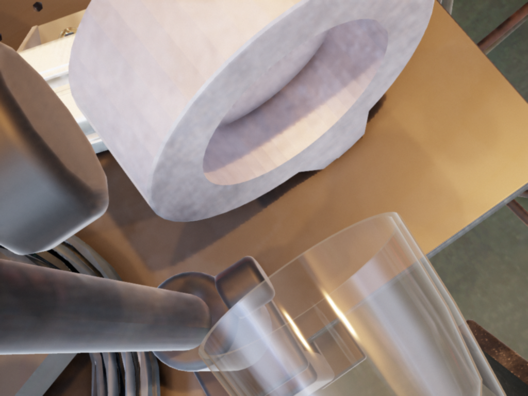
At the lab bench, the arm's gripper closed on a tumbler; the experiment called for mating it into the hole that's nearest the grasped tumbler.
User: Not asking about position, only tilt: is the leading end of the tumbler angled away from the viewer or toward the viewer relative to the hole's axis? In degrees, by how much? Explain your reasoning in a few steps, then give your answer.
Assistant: If it were straight, the tumbler would be seen about 80° from end-on
It's seen about 78° from end-on
Its rear end leans 80 - 78 = 2° toward the viewer, so its leading end points away from the viewer
So: away, 2 degrees
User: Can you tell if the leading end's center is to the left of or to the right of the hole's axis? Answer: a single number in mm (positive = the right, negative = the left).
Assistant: -36.2
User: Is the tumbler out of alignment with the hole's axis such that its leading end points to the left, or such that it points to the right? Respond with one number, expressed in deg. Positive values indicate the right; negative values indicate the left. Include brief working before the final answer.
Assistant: Leading end at (302, 288)
30 mm back along its center line: (357, 368)
If it were straight, that would be at (362, 365)
The difference has a component of 4.8 px to the left
At about 3.27 px/mm, that's 4.8 / 3.27 = 1.5 mm
Its rear end leans asin(1.5 / 30) = 3° that way, so its leading end points to the right
So: 3
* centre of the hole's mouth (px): (297, 108)
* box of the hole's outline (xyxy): [202, 19, 388, 184]
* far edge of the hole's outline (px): (315, 140)
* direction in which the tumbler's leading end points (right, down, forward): [-0.55, -0.77, 0.32]
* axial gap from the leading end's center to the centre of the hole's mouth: 49.9 mm
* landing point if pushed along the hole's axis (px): (212, 172)
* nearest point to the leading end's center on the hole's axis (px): (392, 218)
